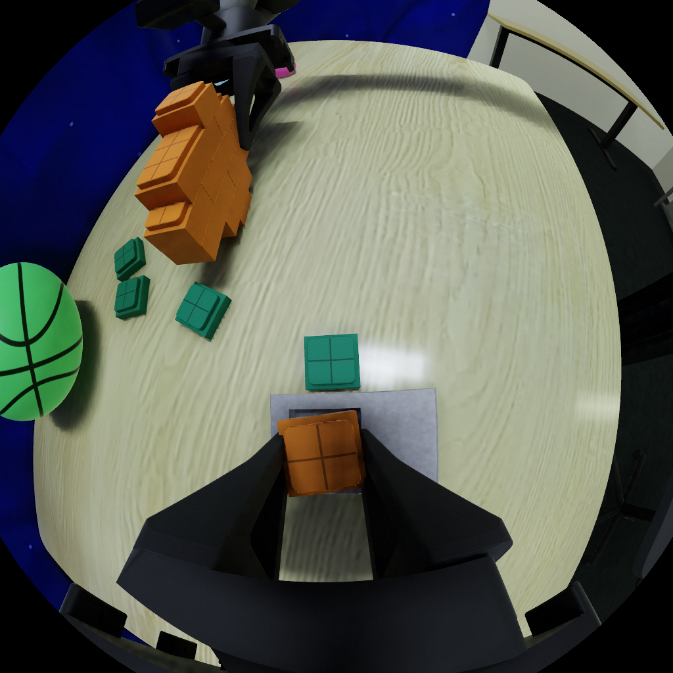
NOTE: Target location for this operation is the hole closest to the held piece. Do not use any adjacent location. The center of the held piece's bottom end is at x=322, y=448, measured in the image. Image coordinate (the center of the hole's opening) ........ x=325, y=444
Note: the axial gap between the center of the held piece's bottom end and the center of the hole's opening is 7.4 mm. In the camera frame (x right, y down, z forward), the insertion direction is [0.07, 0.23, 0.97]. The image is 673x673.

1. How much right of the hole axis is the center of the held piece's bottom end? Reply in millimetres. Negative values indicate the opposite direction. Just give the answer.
-0.4
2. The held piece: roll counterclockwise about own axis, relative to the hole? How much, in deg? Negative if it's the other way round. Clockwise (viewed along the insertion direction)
6.7
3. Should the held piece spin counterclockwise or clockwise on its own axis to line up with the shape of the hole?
clockwise
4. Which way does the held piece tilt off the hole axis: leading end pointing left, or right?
left
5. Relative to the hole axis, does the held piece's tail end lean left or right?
right
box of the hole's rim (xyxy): [288, 407, 362, 478]
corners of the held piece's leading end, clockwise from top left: x=284, y=418, x=351, y=409, x=361, y=475, x=294, y=484
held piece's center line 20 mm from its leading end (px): x=322, y=456
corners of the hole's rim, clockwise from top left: x=288, y=409, x=360, y=407, x=362, y=478, x=291, y=478
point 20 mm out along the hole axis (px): x=320, y=452
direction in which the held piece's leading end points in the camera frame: [-0.04, 0.26, 0.96]
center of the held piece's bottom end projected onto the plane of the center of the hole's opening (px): x=324, y=445
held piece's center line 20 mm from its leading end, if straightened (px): x=316, y=457
